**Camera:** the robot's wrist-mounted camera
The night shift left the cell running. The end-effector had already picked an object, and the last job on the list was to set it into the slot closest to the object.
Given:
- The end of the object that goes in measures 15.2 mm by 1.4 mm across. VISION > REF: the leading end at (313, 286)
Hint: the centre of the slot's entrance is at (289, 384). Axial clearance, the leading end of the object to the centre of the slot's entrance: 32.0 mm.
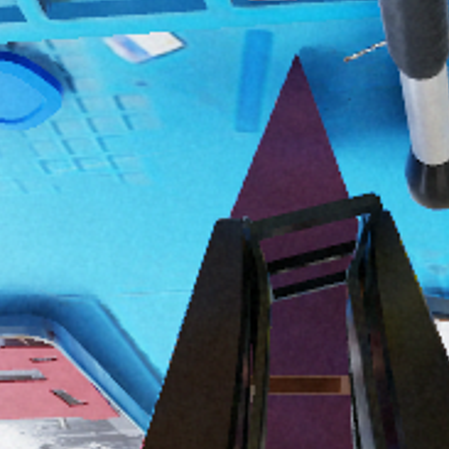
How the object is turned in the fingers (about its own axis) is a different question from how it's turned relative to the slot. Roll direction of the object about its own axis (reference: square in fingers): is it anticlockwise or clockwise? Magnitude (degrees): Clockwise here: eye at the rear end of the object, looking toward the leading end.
14° anticlockwise

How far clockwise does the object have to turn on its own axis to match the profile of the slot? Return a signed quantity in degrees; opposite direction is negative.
15

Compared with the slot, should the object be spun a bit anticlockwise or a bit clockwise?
clockwise

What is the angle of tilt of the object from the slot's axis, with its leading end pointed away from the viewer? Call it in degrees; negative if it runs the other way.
9

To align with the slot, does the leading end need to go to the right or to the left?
Left

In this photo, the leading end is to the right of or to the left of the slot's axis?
Right

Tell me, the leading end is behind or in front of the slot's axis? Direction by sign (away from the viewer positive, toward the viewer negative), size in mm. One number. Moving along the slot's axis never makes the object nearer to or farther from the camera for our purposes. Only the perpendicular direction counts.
2.5

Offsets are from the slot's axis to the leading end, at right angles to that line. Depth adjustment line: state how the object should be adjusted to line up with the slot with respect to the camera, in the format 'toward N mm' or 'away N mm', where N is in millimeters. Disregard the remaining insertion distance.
toward 2.5 mm

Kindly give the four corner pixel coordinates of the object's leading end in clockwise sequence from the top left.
(262, 294), (361, 268), (364, 278), (264, 304)

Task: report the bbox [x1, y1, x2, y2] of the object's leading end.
[262, 268, 364, 304]

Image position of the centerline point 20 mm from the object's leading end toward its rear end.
(314, 245)

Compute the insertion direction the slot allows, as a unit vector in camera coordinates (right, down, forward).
[-0.02, 0.64, 0.76]

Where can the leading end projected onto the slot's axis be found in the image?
(287, 304)

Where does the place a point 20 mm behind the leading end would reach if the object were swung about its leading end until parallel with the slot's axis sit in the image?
(314, 219)

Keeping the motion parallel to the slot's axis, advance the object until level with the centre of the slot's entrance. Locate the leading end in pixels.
(311, 368)
